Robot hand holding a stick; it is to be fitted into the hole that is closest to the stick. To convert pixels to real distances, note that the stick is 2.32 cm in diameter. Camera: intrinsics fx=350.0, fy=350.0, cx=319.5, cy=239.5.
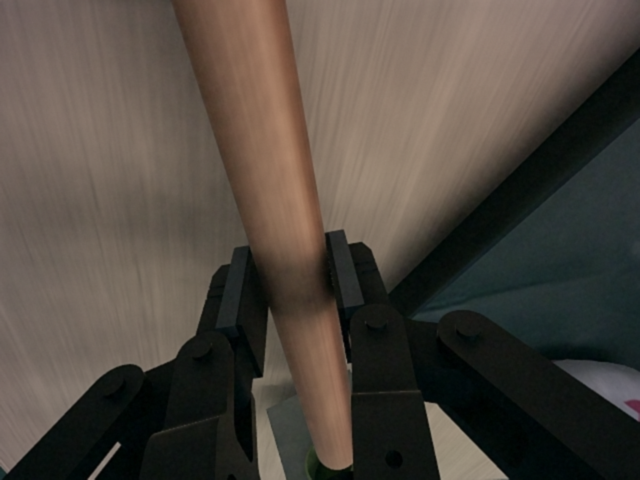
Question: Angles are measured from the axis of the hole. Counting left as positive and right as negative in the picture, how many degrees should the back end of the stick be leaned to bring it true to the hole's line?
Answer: 2°
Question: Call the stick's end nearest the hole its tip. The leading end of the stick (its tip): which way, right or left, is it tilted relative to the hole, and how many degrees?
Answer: Left, 2°
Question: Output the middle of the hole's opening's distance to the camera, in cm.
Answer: 23.2 cm
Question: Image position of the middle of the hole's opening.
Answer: [329, 461]
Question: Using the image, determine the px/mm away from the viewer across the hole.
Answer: 2.0
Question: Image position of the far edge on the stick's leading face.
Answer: [329, 425]
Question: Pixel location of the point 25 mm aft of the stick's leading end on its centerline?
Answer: [331, 421]
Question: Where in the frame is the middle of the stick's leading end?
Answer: [337, 446]
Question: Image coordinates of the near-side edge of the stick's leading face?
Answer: [346, 468]
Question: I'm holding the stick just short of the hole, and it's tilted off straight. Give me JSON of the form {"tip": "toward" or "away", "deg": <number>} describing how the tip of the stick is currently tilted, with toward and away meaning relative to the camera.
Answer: {"tip": "toward", "deg": 3}
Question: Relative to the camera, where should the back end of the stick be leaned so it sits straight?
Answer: Toward the camera
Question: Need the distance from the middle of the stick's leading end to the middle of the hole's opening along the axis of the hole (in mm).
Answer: 17.9
